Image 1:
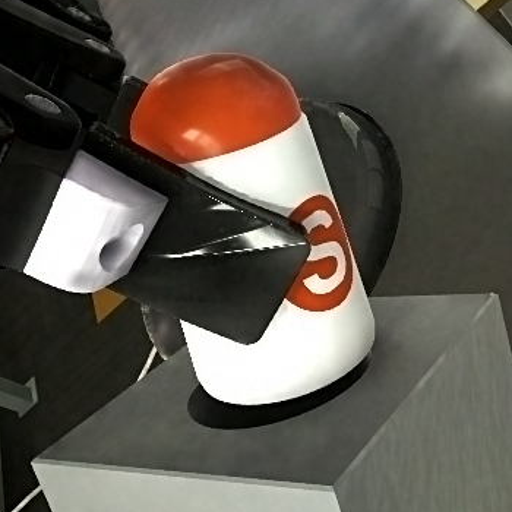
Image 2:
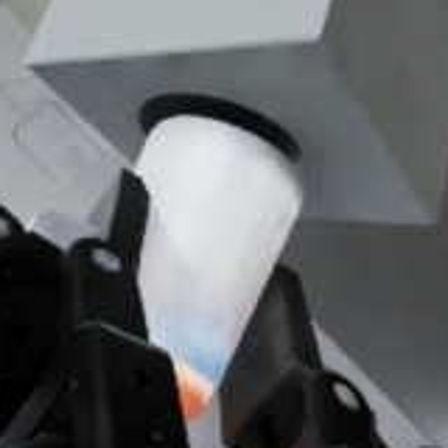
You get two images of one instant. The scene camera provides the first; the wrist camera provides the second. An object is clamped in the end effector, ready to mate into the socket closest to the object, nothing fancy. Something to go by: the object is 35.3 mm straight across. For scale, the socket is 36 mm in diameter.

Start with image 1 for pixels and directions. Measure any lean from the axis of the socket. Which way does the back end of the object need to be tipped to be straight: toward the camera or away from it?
The back end needs to be tipped away from the camera.
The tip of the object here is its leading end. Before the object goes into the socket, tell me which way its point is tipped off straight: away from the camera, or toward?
Away
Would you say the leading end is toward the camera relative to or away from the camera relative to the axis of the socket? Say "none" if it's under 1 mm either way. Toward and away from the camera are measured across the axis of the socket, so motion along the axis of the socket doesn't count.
away
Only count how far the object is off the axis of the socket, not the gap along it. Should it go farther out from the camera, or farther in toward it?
Farther in toward the camera, 3.9 mm.
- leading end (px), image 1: (288,353)
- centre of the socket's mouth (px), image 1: (280,376)
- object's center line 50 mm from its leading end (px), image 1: (211,107)
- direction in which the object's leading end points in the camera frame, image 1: [0.21, 0.89, 0.40]
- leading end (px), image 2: (228,162)
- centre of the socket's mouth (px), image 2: (219,141)
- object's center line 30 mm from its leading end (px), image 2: (173,288)
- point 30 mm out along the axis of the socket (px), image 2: (175,272)
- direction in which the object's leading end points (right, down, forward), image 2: [0.39, -0.83, 0.40]
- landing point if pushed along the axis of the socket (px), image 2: (231,153)
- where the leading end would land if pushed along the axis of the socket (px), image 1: (292,364)
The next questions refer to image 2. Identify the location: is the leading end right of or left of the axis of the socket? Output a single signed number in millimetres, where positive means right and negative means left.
3.2
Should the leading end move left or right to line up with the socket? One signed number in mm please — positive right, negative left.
-3.2
